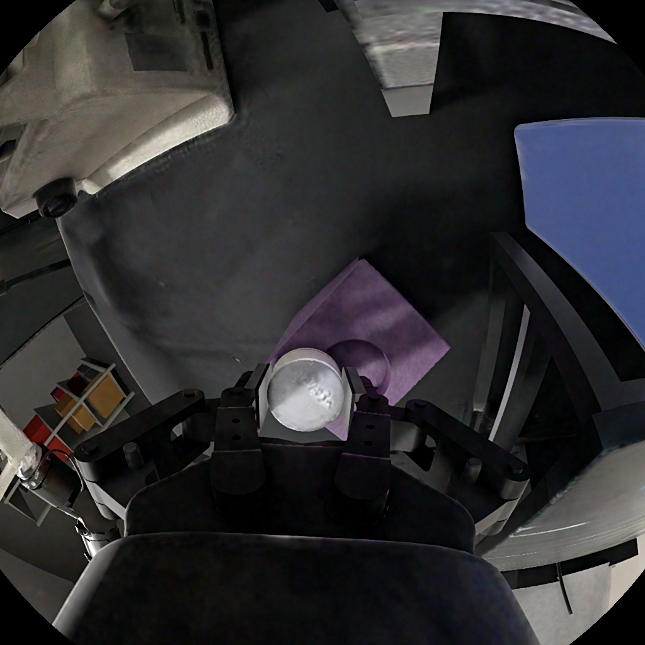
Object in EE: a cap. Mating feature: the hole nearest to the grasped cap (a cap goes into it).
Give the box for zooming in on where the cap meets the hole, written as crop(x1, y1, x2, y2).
crop(130, 230, 390, 490)
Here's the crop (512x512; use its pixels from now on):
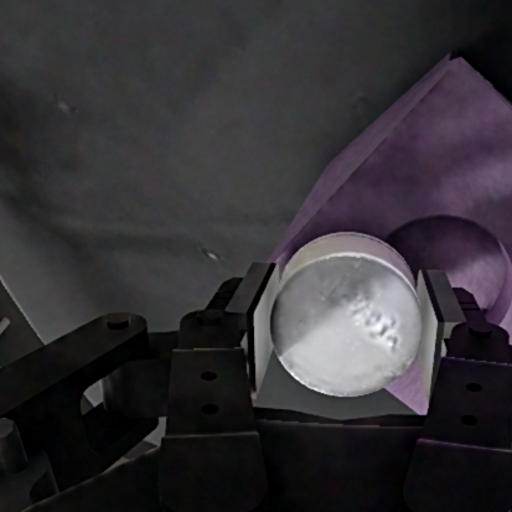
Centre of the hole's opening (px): (438, 289)
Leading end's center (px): (347, 300)
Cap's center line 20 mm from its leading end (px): (346, 325)
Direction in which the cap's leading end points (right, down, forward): [-0.05, -0.11, 0.99]
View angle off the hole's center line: 22°
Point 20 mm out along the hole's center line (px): (445, 316)
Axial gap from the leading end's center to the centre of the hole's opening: 4 mm
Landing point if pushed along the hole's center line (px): (348, 295)
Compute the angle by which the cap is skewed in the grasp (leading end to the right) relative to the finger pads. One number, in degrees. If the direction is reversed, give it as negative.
-1
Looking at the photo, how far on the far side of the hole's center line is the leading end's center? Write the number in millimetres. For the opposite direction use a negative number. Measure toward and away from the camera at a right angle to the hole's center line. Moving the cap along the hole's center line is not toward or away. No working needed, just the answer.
+1
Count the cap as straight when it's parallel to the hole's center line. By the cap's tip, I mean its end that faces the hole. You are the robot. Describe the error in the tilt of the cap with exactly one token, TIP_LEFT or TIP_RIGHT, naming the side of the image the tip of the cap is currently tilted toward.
TIP_LEFT
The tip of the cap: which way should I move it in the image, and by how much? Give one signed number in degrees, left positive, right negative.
-4°
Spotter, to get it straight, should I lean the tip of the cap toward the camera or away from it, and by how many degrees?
Toward the camera, 3°
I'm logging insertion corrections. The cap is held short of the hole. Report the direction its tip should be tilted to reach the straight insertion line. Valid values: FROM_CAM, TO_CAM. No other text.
TO_CAM
